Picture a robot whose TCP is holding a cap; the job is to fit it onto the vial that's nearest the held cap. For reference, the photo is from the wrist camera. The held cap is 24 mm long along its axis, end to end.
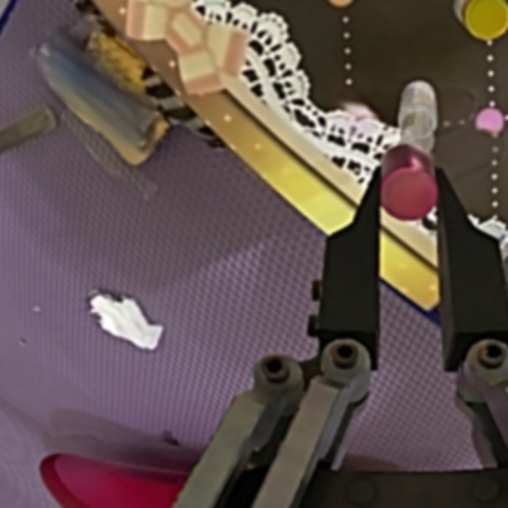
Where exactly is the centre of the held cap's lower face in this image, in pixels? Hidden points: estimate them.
(405, 168)

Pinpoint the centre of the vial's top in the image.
(416, 140)

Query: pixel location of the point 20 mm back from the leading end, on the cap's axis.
(408, 191)

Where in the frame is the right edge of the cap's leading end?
(432, 169)

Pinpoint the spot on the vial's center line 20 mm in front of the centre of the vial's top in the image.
(416, 157)

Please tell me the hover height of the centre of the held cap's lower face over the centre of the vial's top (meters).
0.0296 m

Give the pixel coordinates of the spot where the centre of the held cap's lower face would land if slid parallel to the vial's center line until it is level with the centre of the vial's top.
(407, 141)

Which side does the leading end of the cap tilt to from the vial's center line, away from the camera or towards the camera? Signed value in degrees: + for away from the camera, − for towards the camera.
+1

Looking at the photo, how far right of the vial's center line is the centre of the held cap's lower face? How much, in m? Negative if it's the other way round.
-0.0033

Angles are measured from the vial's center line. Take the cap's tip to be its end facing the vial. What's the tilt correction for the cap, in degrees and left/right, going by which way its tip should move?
4° right

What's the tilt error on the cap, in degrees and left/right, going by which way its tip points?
4° left

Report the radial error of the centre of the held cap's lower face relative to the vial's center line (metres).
0.0034 m
